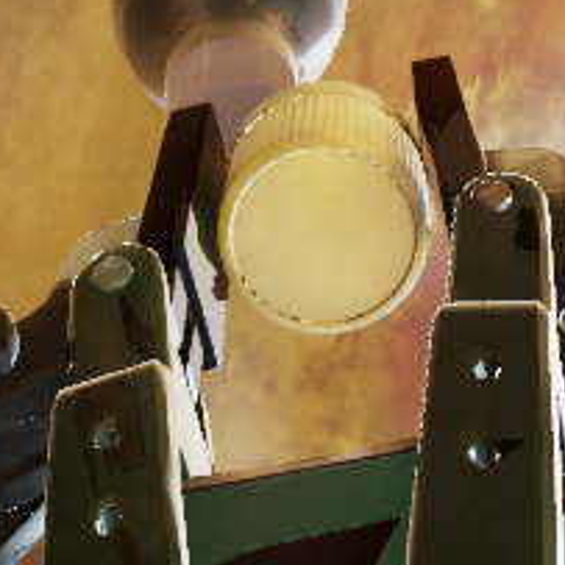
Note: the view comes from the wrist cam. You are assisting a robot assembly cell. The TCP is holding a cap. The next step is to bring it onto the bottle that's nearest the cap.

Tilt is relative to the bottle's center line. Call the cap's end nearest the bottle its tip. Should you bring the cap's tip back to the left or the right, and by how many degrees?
The left, 6°

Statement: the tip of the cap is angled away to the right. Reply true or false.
true

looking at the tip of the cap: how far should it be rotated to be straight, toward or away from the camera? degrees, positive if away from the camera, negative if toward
-8°

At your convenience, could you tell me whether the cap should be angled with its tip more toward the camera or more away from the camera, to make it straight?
Toward

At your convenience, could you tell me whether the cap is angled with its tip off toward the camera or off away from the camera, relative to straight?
Away

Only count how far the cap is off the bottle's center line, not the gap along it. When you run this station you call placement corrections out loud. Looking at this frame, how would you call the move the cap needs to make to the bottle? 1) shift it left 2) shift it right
1

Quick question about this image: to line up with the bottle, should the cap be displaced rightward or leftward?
It should be displaced leftward.
